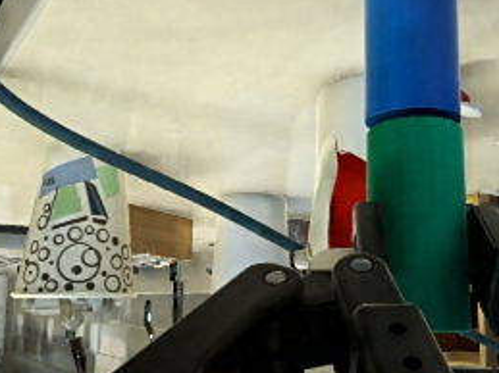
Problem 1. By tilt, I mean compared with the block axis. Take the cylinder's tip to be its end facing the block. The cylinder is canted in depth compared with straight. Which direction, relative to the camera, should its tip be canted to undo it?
Toward the camera

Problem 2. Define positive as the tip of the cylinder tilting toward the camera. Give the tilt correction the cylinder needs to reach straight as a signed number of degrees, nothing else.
3

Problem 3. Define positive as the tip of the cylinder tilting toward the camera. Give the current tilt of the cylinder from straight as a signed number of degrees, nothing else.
-3
